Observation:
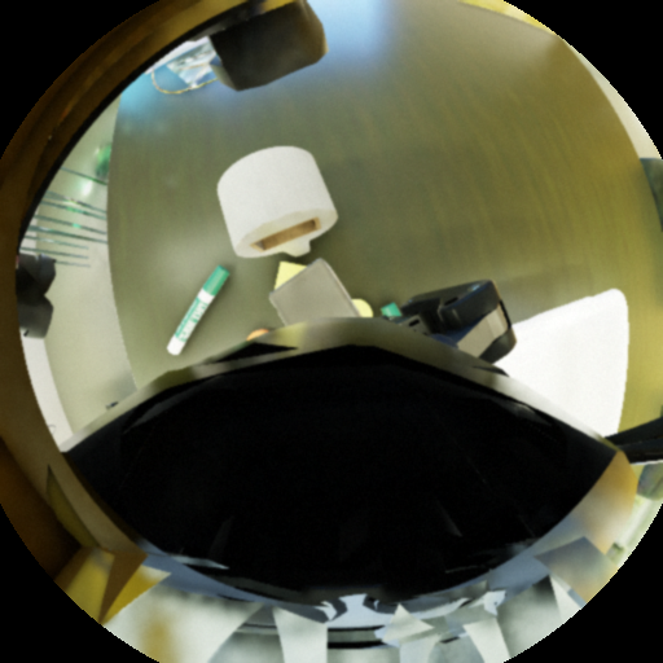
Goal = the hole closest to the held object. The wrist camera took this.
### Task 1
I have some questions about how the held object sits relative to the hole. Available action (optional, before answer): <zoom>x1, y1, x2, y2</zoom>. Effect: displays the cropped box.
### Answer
<zoom>200, 180, 360, 340</zoom>
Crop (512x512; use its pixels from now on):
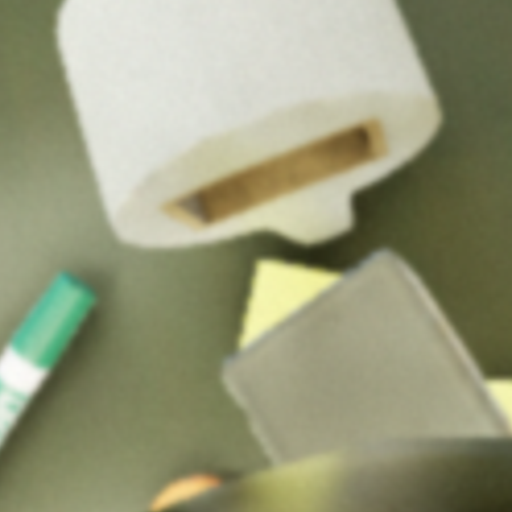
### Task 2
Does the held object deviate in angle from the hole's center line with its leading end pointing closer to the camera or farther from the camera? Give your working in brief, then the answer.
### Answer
If it were straight, the held object would be seen about 82° from end-on
It's seen about 73° from end-on
Its rear end leans 82 - 73 = 9° closer to the camera, so its leading end points farther from the camera
So: farther
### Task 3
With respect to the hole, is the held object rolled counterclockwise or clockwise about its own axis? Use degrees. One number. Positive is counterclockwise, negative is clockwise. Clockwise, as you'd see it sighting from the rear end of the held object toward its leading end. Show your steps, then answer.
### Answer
Across its leading end, its midline runs from [240, 370] to [400, 258]
Matched to the hole, that would run from [236, 369] to [401, 260]
So it's rolled about 6° counterclockwise
So: +6
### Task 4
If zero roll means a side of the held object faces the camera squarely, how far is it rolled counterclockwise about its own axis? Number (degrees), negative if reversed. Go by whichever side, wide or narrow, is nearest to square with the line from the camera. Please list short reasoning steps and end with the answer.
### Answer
Across its leading end, its midline runs from [240, 370] to [400, 258]
Square to the camera, that would run from [234, 368] to [402, 263]
So it's rolled about 10° counterclockwise
So: +10
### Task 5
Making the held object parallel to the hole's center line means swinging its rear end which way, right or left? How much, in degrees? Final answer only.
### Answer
12° left
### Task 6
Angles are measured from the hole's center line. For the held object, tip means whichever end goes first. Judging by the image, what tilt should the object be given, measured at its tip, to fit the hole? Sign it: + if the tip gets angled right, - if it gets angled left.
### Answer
12°
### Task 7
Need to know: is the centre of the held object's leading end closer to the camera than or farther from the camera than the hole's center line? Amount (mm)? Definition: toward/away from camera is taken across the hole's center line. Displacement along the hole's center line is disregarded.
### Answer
Hard to tell from this view: probably between 12.0 mm closer and 3.0 mm farther. I'd look again from closer, or from another side.
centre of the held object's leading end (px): [317, 314]
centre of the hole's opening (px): [279, 177]
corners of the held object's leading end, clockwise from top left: [215, 365], [385, 244], [412, 270], [262, 375]
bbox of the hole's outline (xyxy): [171, 124, 376, 225]
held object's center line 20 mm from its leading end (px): [363, 387]
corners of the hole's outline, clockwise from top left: [171, 202], [364, 124], [376, 158], [208, 225]
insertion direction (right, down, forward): [-0.34, -0.94, -0.10]
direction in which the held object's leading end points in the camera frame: [-0.53, -0.85, 0.06]
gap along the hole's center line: 36.1 mm
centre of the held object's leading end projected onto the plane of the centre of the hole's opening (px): [267, 174]
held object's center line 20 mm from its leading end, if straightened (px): [347, 396]
